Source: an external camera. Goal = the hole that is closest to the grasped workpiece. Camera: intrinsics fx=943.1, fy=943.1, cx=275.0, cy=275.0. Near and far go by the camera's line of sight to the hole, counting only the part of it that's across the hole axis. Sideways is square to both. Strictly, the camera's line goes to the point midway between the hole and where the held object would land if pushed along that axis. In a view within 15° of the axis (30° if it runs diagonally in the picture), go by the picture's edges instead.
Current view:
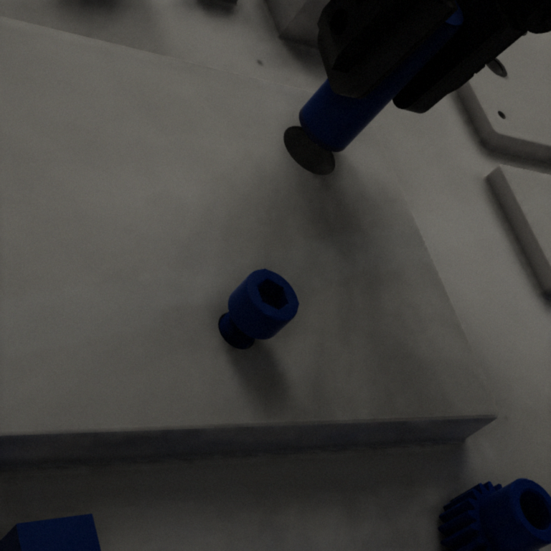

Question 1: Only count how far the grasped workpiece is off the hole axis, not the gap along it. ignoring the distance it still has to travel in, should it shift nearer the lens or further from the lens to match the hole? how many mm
nearer the lens, 5 mm
